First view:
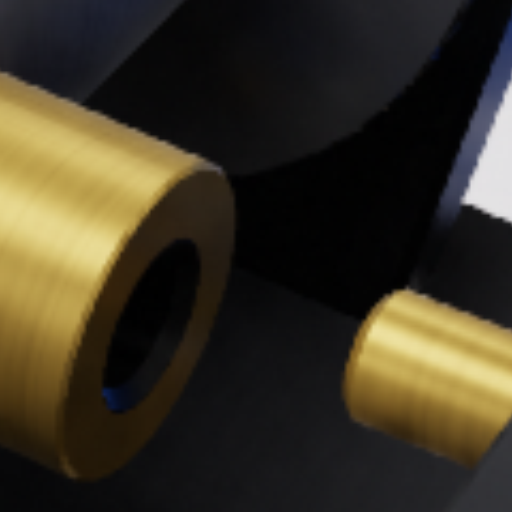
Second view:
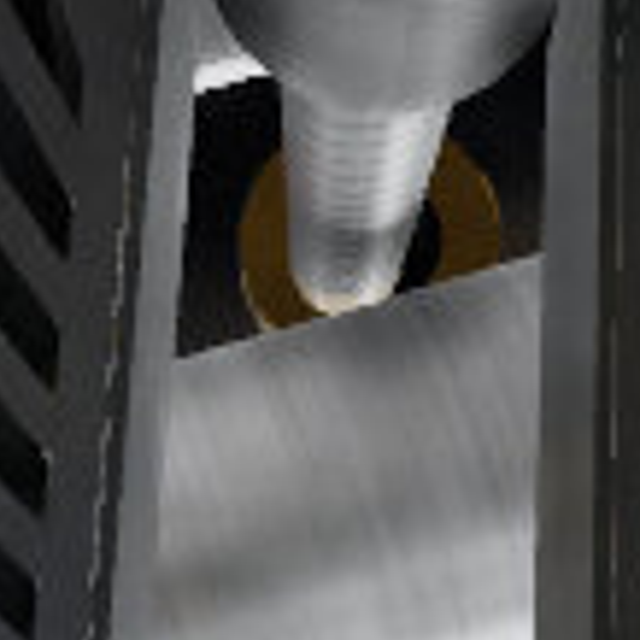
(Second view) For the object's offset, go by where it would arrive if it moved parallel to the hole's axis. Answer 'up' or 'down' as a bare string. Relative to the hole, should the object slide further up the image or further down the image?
up
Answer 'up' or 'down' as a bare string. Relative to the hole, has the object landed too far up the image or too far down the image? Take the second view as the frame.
down
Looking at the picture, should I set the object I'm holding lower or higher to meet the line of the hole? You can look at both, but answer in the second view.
higher
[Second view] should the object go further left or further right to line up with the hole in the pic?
further right
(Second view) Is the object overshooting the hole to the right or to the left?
left
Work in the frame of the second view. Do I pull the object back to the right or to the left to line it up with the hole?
right
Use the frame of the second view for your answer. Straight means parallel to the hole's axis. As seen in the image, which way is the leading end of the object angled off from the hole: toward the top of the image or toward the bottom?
top
